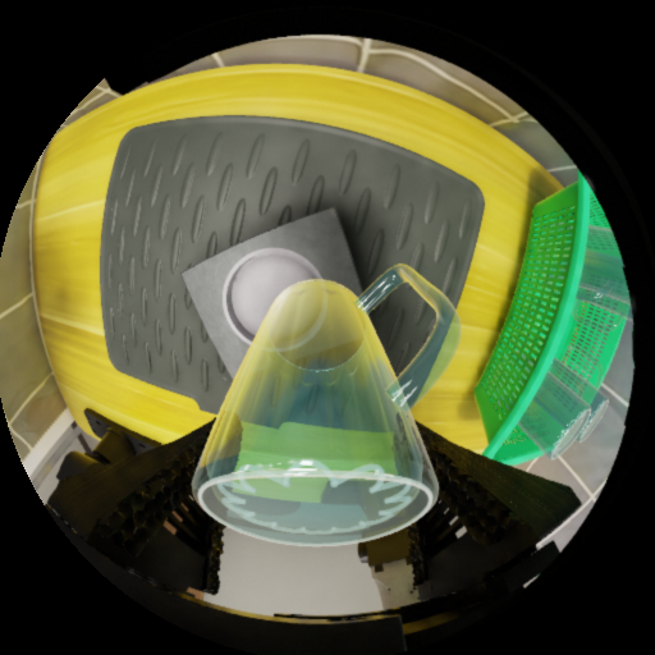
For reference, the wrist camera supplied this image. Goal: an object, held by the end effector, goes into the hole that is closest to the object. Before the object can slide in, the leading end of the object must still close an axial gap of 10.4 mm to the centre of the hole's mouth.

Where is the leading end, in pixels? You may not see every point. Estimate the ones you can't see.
[317, 329]
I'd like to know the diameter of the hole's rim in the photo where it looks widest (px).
98
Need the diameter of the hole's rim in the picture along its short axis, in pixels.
94
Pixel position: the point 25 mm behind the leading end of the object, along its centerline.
[316, 345]
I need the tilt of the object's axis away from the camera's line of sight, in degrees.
25
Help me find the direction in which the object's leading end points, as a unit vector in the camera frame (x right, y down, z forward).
[-0.03, -0.41, 0.91]
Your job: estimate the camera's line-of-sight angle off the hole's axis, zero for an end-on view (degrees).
17
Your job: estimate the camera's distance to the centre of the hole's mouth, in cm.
17.8 cm
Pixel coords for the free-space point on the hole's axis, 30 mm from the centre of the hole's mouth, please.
[265, 314]
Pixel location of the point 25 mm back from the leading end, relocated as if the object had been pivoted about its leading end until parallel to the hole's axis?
[317, 343]
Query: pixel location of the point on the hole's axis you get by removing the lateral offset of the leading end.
[270, 306]
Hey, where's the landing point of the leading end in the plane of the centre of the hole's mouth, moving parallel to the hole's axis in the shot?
[317, 324]
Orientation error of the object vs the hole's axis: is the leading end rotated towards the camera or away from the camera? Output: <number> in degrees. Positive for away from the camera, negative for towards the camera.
-4
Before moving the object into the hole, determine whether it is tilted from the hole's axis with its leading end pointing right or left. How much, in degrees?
0°
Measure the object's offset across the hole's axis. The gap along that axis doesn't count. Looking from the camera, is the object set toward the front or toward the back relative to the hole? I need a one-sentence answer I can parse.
It is set toward the back.
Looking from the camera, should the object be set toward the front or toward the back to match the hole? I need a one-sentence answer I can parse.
It should be set toward the front.
